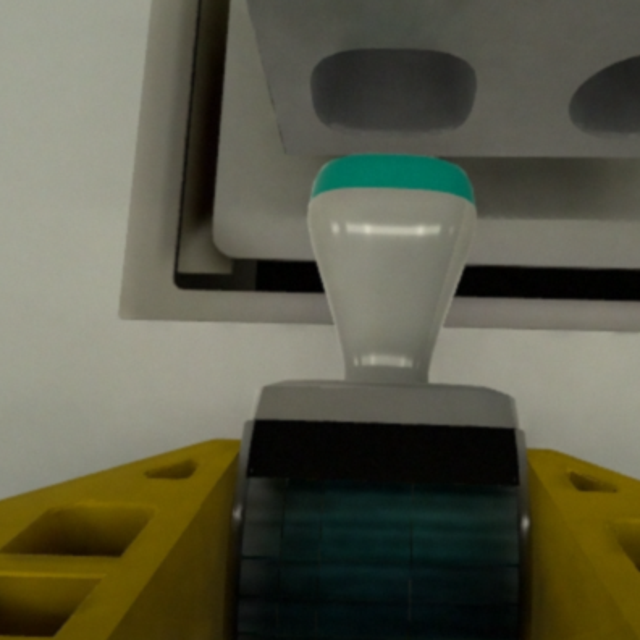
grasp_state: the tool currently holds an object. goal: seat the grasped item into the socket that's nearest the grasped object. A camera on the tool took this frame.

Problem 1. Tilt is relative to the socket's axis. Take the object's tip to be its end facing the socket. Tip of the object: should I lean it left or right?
Left.

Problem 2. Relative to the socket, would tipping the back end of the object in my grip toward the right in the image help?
Yes

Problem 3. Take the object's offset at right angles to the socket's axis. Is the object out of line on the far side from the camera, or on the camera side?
On the camera side, 1.9 mm.

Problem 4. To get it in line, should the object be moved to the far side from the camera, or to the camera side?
To the far side from the camera, 1.9 mm.

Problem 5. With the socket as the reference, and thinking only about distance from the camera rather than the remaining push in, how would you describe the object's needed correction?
Further from the camera
